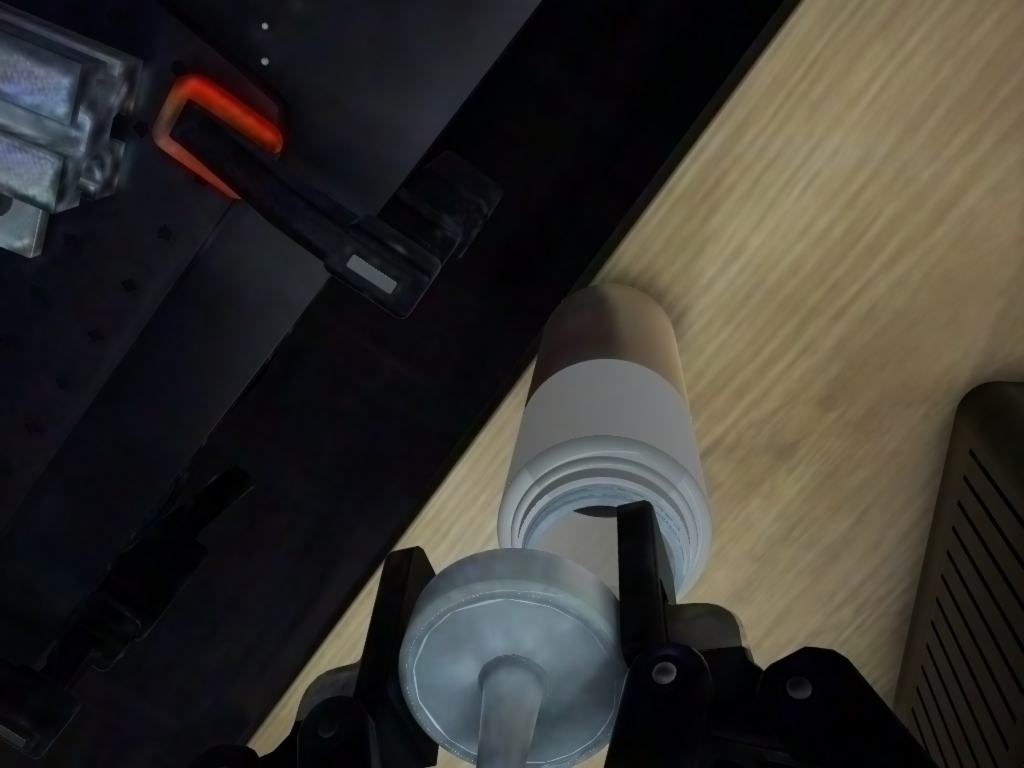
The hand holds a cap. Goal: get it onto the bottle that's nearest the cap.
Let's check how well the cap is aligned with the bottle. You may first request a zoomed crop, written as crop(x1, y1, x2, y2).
crop(320, 208, 880, 768)
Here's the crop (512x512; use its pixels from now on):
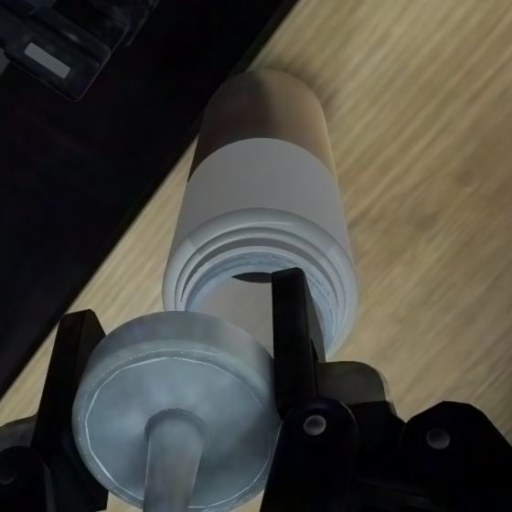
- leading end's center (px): (183, 399)
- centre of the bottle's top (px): (258, 330)
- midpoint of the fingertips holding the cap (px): (191, 315)
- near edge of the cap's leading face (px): (189, 309)
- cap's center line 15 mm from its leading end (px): (174, 452)
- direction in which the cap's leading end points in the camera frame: [0.11, -0.36, 0.93]
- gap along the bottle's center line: 0.0344 m
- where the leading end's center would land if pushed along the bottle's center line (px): (197, 307)
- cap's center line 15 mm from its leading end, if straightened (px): (175, 451)
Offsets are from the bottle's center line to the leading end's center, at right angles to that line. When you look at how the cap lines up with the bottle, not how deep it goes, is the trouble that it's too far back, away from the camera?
No
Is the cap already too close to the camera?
Yes
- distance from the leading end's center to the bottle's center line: 0.0151 m
